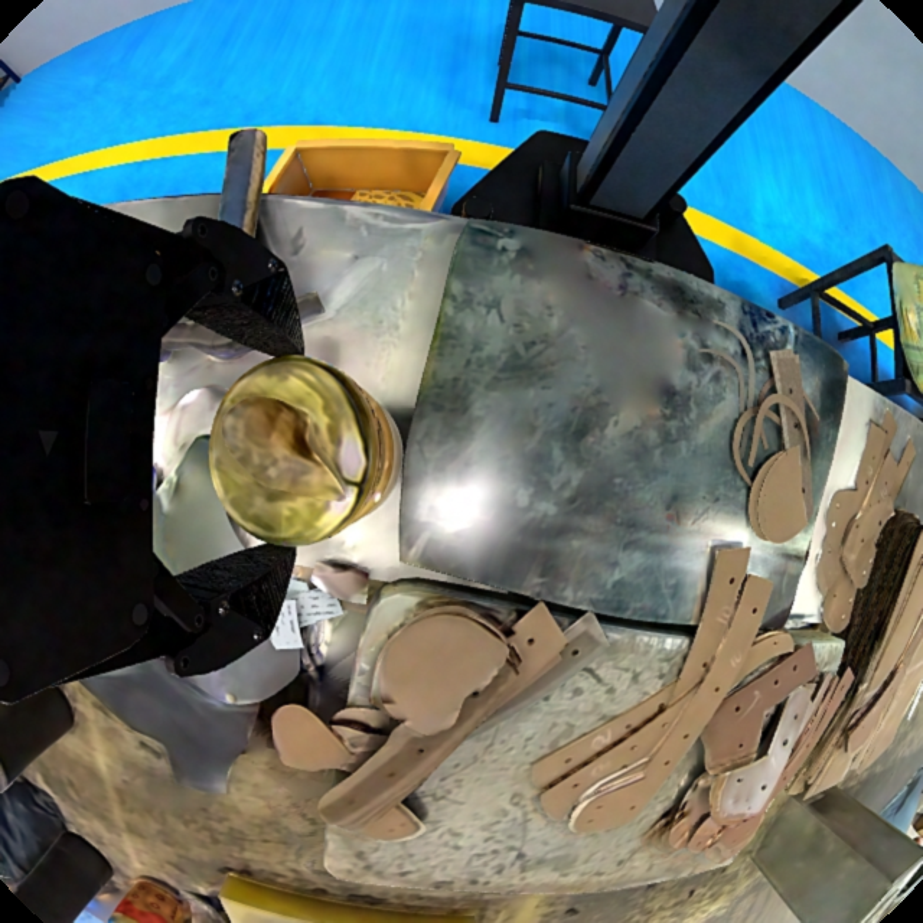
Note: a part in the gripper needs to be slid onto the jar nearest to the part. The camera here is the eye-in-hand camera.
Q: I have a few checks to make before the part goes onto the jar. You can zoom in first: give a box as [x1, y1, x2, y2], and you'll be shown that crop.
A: [200, 320, 460, 580]
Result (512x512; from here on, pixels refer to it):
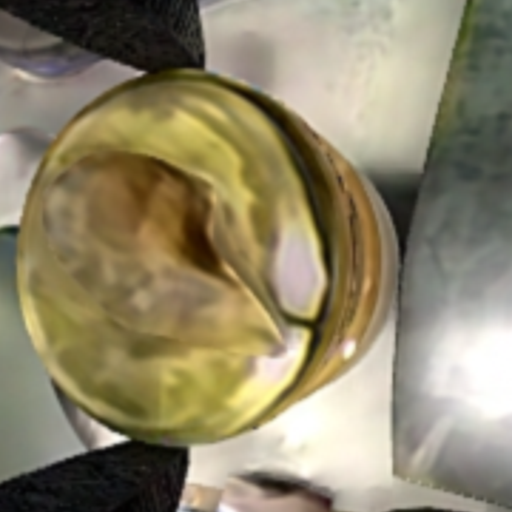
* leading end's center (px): [182, 258]
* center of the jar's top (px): [210, 260]
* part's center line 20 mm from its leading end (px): [138, 255]
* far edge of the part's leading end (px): [38, 249]
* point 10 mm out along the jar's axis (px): [198, 259]
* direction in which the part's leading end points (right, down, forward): [0.09, 0.00, 1.00]
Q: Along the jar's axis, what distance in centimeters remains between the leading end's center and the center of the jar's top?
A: Can't tell exactly at this size: probably 1.70 to 4.00 cm. A closer look would settle it.
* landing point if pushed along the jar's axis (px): [209, 259]
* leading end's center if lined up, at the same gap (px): [183, 258]
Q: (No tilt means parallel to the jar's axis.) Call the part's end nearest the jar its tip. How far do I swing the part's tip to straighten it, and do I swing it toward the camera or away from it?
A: 9°, away from the camera
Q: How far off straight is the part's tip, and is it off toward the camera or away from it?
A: 9°, toward the camera
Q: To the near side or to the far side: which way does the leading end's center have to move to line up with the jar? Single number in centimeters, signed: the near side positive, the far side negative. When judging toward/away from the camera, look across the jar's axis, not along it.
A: 0.03
